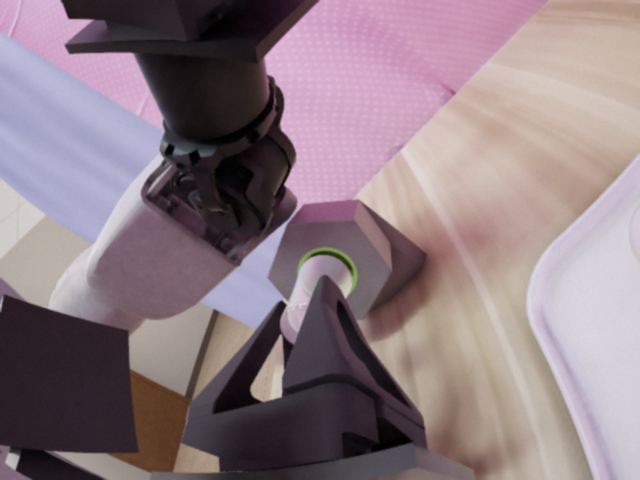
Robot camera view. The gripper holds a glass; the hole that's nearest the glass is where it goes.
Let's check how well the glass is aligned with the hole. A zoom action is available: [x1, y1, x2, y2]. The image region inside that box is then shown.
[270, 240, 370, 340]
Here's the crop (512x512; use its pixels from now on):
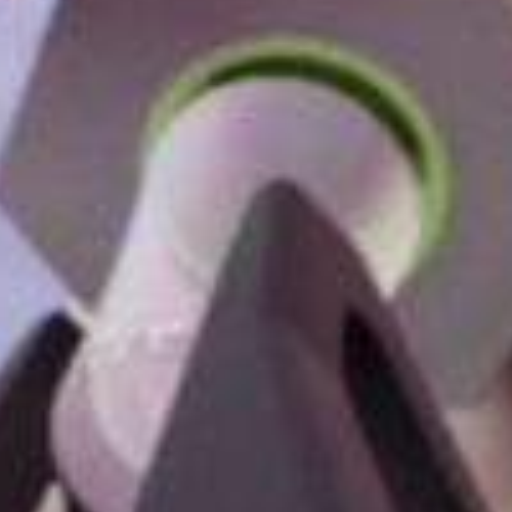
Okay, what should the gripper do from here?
Tilt the glass's rear end 2° right and 3° away from the camera, pivoting on its leading end. Then push it straight in.
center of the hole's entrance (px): (291, 182)
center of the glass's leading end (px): (281, 207)
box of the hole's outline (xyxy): [157, 55, 428, 299]
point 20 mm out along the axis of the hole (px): (265, 263)
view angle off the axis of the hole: 29°
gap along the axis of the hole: 7.5 mm
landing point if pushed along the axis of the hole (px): (291, 178)
